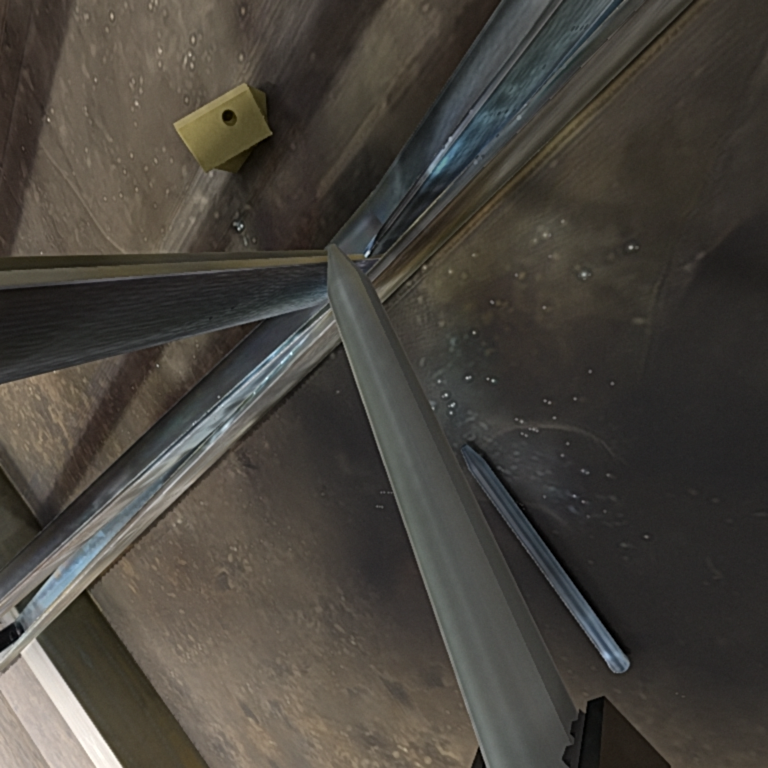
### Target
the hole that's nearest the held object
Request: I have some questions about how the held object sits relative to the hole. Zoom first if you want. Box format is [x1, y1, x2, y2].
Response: [160, 40, 440, 320]
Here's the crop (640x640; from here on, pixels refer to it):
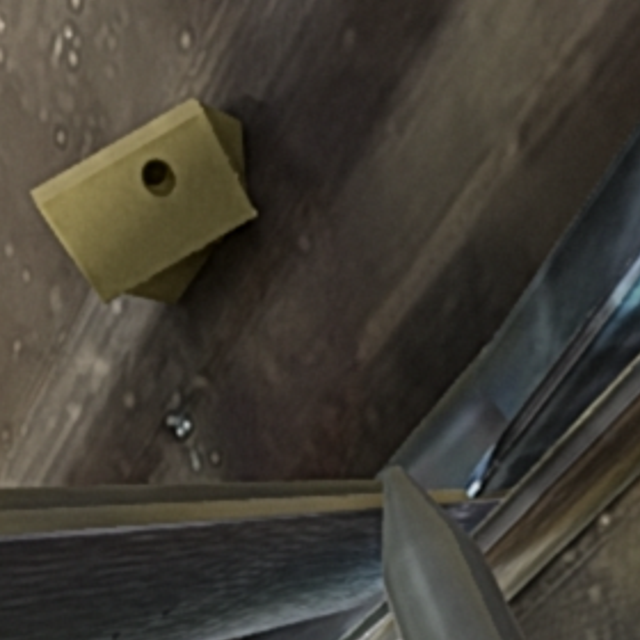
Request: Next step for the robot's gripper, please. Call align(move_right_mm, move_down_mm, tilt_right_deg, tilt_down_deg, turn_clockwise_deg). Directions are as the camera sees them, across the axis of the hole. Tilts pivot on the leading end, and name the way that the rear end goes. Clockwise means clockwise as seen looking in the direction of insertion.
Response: align(-0.4, -0.3, 9, -1, 0)
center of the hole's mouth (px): (158, 178)
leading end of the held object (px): (393, 473)
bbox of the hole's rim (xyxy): [141, 158, 175, 196]
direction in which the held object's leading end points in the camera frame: [-0.29, -0.72, 0.64]
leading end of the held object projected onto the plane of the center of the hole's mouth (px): (159, 178)
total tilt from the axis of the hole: 9°
